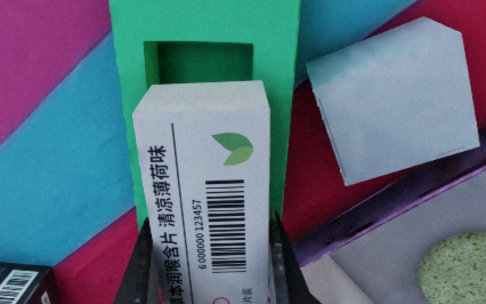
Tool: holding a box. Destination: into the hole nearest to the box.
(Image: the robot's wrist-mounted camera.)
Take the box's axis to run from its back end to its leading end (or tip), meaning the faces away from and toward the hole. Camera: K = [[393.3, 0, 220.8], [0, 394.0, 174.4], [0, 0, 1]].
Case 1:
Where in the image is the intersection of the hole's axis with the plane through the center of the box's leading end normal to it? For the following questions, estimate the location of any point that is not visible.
(196, 163)
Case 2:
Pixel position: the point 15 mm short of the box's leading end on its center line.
(211, 213)
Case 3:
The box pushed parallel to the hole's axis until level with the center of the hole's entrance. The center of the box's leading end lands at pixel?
(216, 176)
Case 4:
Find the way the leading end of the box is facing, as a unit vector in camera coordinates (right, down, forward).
[0.03, -0.47, 0.88]
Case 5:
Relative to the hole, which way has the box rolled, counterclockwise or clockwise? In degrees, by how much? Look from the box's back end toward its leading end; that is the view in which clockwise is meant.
3° counterclockwise
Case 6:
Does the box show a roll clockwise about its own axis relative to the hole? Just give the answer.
no
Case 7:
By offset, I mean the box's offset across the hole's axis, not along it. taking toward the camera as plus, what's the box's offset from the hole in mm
-7 mm
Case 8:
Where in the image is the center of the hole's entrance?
(200, 152)
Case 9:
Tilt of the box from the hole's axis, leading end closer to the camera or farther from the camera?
farther
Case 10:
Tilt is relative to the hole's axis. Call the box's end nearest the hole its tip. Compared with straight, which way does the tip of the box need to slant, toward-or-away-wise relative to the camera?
Toward the camera
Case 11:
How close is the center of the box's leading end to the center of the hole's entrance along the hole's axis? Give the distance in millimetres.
9 mm
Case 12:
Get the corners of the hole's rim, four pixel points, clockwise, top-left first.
(141, 40), (253, 42), (246, 239), (160, 233)
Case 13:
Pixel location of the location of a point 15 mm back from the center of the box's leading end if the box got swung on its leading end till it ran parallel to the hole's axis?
(207, 214)
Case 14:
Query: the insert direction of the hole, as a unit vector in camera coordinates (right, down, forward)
[0.12, -0.49, 0.86]
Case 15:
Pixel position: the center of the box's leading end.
(213, 188)
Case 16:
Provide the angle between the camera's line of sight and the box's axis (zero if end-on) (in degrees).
30
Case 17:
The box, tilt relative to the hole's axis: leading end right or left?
left
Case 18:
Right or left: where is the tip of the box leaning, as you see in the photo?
left
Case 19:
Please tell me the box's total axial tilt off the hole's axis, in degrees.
5
